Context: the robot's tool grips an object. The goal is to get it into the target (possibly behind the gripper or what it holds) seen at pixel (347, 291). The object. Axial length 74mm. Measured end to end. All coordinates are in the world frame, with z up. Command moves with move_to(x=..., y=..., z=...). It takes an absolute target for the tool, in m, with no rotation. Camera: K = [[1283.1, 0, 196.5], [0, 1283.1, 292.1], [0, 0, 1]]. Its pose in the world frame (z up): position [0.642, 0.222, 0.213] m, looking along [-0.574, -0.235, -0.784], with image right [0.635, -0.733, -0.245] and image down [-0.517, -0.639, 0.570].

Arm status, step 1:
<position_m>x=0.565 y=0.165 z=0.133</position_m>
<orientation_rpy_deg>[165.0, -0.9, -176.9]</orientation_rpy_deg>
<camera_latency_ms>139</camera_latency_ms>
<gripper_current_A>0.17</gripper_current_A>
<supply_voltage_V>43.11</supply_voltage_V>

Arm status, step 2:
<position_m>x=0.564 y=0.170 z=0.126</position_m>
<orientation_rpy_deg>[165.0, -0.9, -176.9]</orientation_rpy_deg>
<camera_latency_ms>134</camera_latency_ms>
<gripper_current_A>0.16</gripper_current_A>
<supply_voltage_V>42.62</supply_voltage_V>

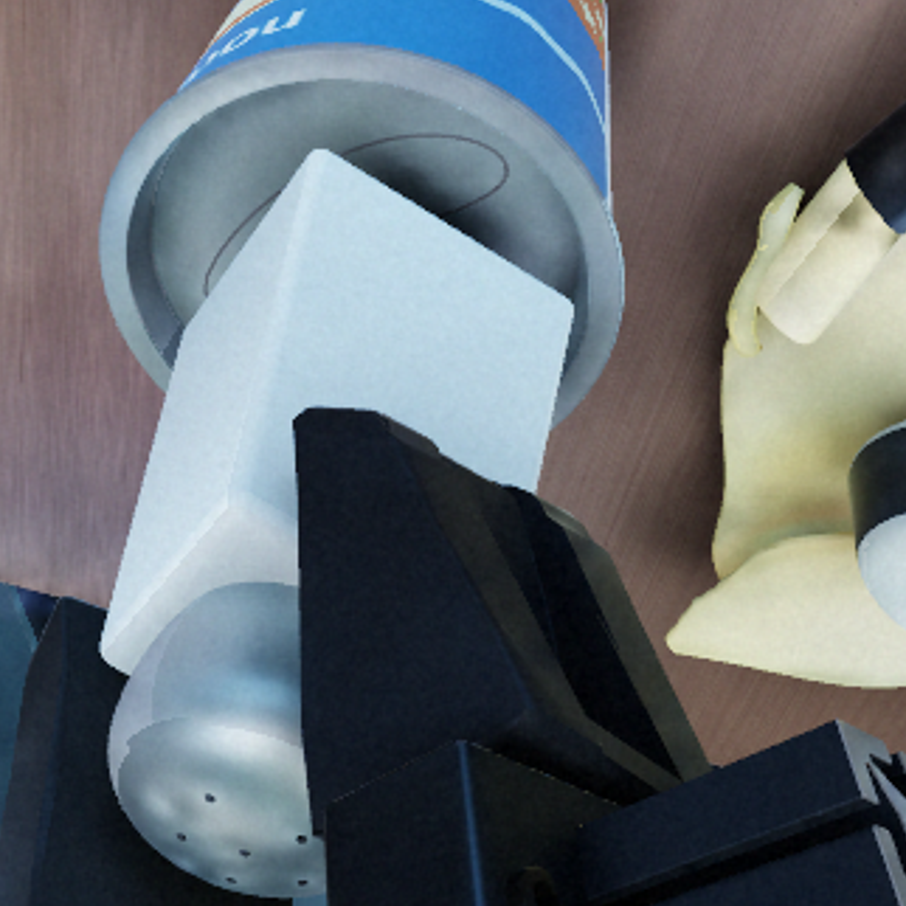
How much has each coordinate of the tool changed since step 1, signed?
x=-0.001 y=0.005 z=-0.007

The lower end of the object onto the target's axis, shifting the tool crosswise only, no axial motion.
move_to(x=0.563, y=0.173, z=0.126)

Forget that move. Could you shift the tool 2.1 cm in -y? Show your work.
Now at x=0.564 y=0.170 z=0.126
Move by x=0.000 y=-0.021 z=0.000
x: 0.564 + 0.000 = 0.564
y: 0.170 - 0.021 = 0.149
z: 0.126 + 0.000 = 0.126
Answer: move_to(x=0.564, y=0.149, z=0.126)
